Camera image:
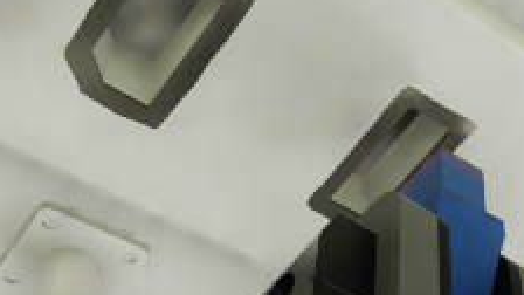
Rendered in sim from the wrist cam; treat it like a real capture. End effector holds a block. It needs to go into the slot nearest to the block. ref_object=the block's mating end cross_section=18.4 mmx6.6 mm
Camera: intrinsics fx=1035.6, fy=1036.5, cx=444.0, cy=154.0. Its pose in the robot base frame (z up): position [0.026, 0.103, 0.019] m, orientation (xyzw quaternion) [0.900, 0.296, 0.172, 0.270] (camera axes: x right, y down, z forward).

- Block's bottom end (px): (418, 203)
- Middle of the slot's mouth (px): (389, 166)
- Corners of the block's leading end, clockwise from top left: (441, 146), (484, 171), (397, 256), (356, 235)
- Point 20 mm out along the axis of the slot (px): (406, 262)
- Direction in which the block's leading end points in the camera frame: [-0.01, -0.62, 0.78]
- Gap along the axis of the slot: 14.5 mm
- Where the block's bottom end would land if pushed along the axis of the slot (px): (405, 138)
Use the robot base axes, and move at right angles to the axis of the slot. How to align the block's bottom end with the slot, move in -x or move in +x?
+x
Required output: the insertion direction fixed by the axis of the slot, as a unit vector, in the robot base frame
[0.00, 0.00, -1.00]
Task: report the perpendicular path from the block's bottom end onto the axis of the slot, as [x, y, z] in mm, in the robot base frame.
[1.1, -5.1, 0.0]
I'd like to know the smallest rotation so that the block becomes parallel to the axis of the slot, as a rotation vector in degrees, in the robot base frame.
[-7, 5, 0]
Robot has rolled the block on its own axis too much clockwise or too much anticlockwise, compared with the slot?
anticlockwise
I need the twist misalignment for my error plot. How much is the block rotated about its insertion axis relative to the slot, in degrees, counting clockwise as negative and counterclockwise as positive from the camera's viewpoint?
2°
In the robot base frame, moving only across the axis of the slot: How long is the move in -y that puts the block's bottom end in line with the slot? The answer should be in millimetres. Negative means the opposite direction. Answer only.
+5.1
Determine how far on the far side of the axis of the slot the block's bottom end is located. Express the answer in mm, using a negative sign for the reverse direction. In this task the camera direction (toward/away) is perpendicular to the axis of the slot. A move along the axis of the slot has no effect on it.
-4.3
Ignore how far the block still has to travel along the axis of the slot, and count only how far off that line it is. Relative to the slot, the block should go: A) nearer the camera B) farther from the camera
B
